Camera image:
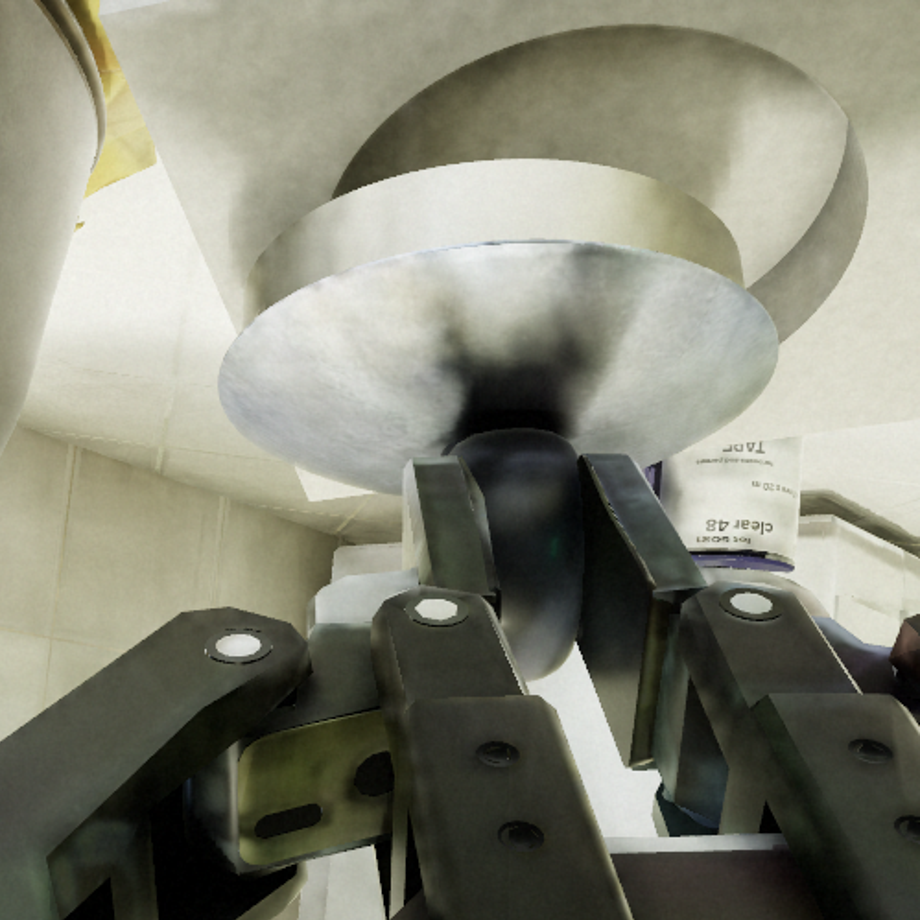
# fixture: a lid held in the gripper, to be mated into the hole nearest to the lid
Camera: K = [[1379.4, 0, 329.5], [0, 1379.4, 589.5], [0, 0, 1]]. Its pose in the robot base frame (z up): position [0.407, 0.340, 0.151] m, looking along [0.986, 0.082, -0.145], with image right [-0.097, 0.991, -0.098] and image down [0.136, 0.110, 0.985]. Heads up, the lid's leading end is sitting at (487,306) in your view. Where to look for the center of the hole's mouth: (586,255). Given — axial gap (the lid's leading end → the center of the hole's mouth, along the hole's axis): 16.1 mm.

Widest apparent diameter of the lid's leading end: 499 px
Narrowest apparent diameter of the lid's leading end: 247 px
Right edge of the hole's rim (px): (866,214)
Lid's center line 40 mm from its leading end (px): (503,582)
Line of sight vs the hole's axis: 47 degrees
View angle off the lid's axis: 61 degrees
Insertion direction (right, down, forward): [0.00, -0.86, 0.51]
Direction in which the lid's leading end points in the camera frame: [-0.02, -0.95, 0.30]
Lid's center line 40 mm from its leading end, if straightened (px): (507,551)
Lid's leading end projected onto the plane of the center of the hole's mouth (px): (480,221)

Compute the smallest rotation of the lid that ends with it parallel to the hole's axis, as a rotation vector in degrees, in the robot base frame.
[2, -13, 2]

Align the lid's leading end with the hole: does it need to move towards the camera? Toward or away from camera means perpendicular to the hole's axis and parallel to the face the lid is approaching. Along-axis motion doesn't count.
No

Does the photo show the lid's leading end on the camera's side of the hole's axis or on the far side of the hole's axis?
Camera's side

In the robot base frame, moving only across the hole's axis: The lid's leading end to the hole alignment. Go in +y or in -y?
+y

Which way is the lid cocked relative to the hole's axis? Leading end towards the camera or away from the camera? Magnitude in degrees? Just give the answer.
Towards, 13 degrees

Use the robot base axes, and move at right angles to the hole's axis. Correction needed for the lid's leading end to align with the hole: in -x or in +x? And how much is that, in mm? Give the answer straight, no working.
+x, 4.7 mm

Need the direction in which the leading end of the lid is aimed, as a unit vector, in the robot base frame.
[0.17, -0.10, -0.98]
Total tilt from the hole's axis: 13 degrees
